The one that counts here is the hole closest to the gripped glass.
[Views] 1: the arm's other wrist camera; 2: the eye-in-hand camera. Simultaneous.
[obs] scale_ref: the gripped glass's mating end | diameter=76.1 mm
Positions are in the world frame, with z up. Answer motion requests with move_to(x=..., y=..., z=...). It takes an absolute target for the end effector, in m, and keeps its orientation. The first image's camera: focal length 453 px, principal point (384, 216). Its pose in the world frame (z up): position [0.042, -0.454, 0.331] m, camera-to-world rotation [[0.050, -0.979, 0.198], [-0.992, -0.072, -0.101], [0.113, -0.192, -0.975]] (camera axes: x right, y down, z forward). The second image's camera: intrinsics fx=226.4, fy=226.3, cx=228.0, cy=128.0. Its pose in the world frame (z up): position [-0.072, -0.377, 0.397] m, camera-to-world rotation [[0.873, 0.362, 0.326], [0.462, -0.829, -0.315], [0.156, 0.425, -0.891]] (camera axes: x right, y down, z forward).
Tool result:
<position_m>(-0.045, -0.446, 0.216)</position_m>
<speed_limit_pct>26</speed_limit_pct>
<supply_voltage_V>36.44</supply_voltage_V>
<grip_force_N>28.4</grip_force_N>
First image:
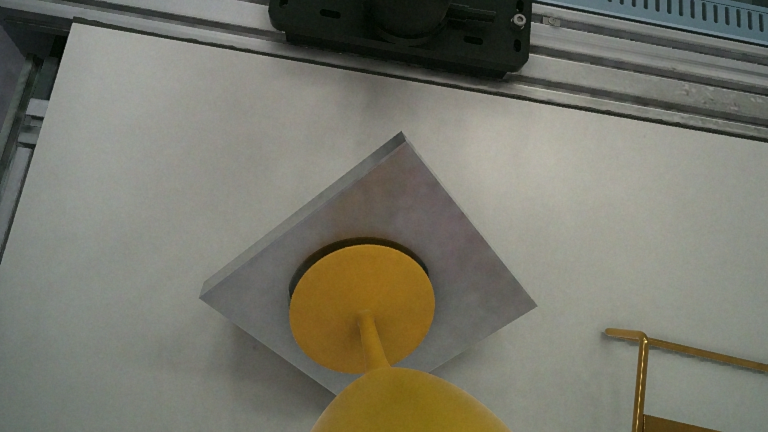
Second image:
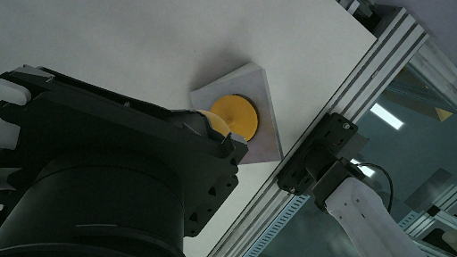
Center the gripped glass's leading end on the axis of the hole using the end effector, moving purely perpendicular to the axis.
move_to(x=-0.045, y=-0.446, z=0.216)

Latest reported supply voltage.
36.44 V
